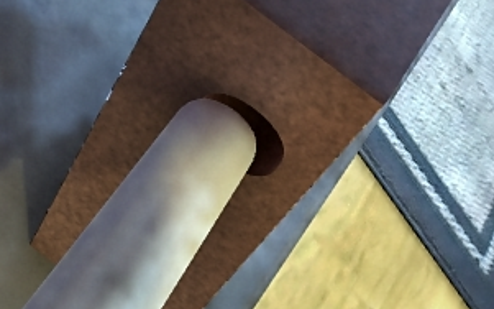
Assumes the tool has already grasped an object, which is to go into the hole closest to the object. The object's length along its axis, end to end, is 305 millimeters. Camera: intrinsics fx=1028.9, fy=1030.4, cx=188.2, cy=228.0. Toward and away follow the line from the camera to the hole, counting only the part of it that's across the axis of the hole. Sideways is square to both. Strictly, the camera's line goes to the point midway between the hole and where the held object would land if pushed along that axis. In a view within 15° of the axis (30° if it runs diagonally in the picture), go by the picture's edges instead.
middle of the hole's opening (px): [238, 135]
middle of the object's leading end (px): [223, 124]
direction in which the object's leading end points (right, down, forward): [0.37, -0.57, 0.73]
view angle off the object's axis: 37 degrees
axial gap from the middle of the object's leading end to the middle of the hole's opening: 1.4 mm
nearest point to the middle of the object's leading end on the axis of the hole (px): [233, 141]
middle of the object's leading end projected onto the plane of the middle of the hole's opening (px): [228, 117]
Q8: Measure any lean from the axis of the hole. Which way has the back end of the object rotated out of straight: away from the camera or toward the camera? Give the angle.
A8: Toward the camera, 9°
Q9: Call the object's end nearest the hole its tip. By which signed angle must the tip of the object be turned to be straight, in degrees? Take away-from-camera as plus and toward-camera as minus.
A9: -9°
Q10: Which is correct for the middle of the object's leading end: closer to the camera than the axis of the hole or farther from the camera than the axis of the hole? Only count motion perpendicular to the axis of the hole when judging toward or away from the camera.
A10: closer
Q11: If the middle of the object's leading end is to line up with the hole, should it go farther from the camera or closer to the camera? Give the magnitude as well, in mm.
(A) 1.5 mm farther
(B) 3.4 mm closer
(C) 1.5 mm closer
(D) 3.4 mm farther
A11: A
